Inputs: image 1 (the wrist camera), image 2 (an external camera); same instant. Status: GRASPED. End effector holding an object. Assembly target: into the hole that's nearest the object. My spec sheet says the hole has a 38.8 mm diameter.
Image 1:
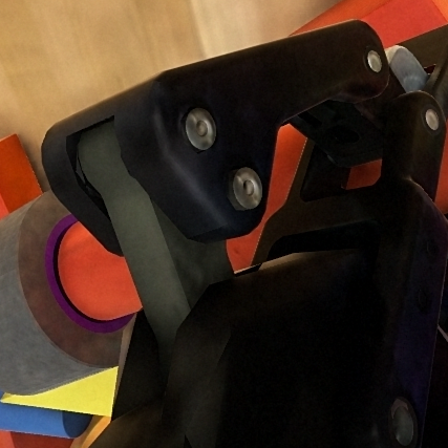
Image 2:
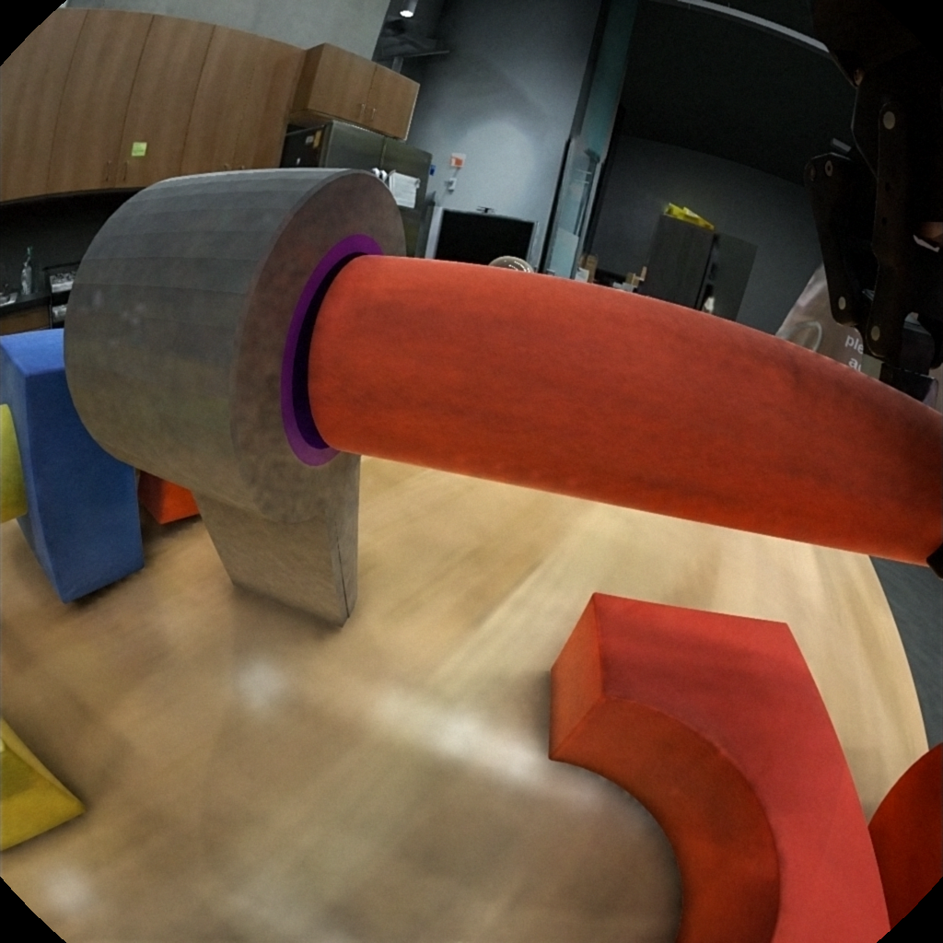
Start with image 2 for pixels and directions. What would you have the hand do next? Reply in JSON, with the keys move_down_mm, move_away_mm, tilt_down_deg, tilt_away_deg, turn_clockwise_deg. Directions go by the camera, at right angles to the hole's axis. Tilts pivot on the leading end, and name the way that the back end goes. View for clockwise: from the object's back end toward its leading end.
{"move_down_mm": 0.2, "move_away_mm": -0.2, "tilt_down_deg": 4, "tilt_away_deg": 2, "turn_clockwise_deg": 0}
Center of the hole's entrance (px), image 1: (96, 270)
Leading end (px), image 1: (99, 268)
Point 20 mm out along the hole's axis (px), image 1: (133, 252)
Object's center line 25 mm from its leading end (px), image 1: (146, 250)
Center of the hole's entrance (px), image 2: (346, 351)
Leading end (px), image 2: (357, 353)
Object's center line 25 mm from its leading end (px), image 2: (487, 372)
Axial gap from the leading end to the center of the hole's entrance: 2.3 mm
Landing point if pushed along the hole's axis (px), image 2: (346, 350)
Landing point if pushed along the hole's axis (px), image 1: (95, 270)
